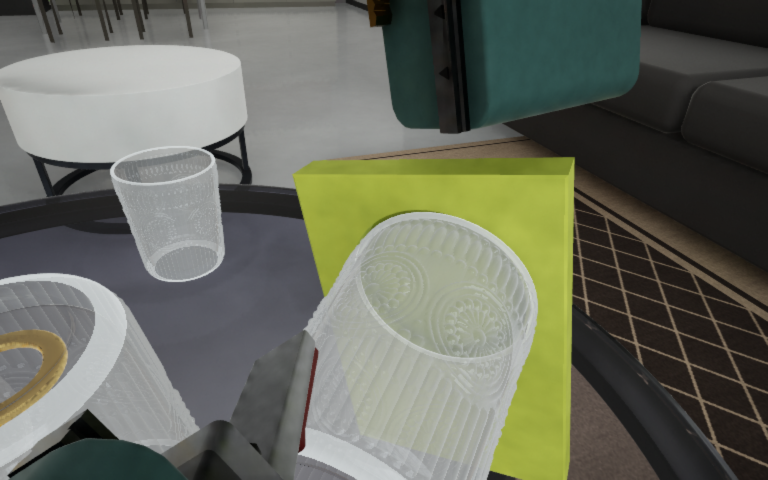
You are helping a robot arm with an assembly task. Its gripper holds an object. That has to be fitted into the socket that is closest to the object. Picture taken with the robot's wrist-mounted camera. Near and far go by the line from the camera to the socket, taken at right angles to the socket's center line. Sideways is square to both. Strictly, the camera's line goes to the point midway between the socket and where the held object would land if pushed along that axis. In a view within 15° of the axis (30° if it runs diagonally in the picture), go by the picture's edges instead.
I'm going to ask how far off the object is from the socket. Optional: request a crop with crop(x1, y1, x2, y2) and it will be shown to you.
crop(200, 20, 660, 480)
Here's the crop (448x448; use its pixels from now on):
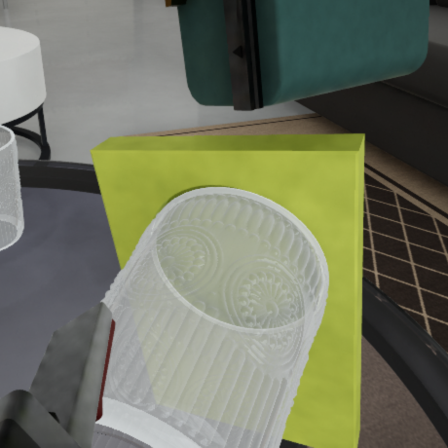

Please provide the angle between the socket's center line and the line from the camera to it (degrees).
41°

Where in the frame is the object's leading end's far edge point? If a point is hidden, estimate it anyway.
(203, 315)

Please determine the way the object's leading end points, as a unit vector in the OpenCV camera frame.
[0.38, -0.54, 0.75]

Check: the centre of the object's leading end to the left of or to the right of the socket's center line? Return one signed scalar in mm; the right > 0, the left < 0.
+2.7

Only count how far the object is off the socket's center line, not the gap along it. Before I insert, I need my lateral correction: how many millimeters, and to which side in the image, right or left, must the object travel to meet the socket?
2.7 mm, left

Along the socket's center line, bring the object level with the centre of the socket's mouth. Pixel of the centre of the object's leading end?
(240, 254)

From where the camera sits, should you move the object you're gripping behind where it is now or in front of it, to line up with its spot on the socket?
Behind

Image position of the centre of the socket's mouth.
(226, 265)

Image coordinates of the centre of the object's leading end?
(234, 265)

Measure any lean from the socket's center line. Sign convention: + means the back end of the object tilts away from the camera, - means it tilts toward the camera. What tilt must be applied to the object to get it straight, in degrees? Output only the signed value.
-3

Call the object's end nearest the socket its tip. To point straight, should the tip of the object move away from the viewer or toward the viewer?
away

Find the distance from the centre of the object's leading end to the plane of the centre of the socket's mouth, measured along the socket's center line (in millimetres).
8.2 mm
